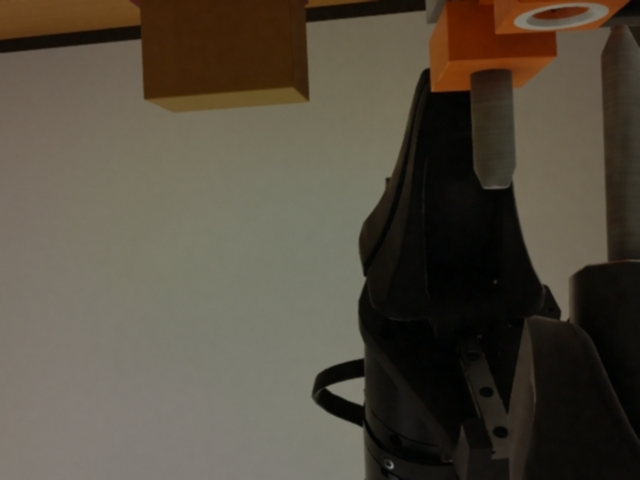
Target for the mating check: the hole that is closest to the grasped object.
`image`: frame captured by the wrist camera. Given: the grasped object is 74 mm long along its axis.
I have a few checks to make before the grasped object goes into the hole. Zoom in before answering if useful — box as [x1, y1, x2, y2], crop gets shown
[340, 0, 640, 300]
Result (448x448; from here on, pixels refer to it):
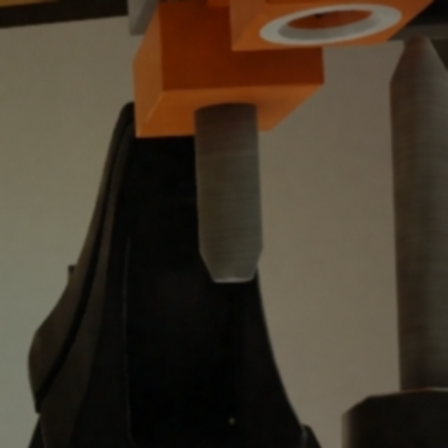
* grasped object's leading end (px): [417, 38]
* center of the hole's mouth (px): [329, 25]
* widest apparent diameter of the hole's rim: 97 px
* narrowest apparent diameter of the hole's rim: 24 px
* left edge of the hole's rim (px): [281, 31]
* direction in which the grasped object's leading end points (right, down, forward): [0.05, -0.97, 0.23]
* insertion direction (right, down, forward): [-0.04, -1.00, 0.01]
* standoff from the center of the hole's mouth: 2.9 mm
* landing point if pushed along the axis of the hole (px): [416, 11]
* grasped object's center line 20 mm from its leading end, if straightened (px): [426, 224]

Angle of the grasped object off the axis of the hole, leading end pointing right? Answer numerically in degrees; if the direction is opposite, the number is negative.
1

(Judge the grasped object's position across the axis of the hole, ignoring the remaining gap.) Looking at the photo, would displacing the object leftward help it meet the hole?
Yes

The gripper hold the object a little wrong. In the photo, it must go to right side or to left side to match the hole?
Left side

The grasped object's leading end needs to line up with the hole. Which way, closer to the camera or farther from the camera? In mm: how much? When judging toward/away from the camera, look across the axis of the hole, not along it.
0.7 mm farther

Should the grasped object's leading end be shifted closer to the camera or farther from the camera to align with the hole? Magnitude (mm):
0.7 mm farther

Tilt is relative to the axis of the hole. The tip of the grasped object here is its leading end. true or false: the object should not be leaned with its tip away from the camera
true

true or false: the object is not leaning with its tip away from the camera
false
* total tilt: 14 degrees
